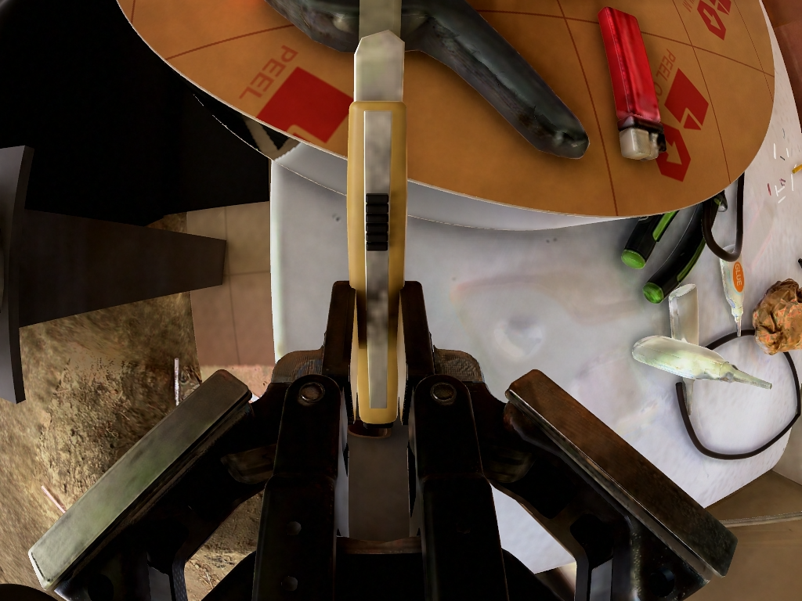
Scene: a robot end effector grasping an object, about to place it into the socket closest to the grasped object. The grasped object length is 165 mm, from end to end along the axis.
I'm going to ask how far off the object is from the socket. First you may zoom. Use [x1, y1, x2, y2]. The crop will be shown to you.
[300, 300, 470, 470]
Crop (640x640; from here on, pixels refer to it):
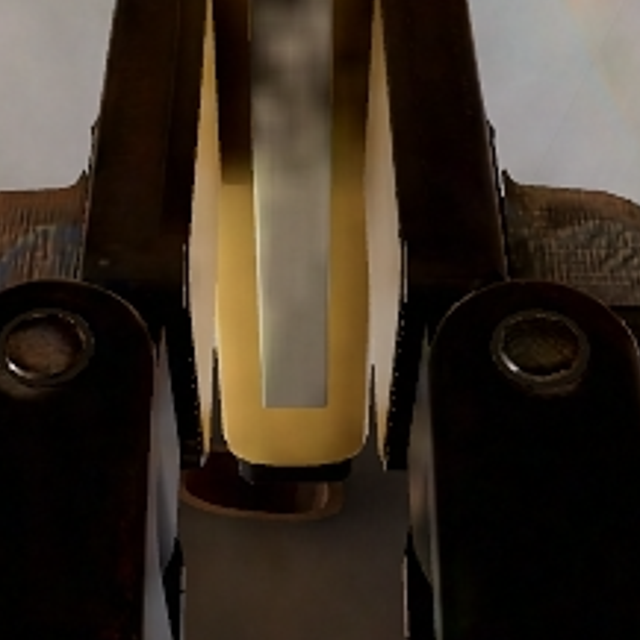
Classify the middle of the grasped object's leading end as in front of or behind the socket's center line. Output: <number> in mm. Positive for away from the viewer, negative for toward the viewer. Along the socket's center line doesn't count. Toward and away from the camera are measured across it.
-0.1
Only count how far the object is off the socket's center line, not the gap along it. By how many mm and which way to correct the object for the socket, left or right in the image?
3.8 mm left
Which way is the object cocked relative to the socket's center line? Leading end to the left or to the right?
right
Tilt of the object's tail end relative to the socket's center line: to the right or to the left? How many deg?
7° left
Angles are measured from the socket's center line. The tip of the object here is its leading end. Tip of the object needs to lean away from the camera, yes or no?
No
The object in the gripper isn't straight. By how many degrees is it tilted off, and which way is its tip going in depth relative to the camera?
14°, tip away from the camera
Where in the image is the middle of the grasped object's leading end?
(296, 464)
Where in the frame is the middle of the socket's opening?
(256, 481)
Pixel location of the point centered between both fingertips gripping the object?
(291, 19)
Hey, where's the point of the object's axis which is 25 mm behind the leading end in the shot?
(294, 307)
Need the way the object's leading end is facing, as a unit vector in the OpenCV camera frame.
[-0.03, 0.82, 0.58]
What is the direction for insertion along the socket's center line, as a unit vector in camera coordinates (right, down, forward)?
[-0.18, 0.91, 0.37]
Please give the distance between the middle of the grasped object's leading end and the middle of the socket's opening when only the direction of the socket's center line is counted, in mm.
3.8
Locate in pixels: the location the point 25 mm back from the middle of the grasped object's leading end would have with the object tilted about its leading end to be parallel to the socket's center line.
(334, 273)
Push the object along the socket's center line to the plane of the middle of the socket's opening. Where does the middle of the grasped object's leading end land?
(291, 489)
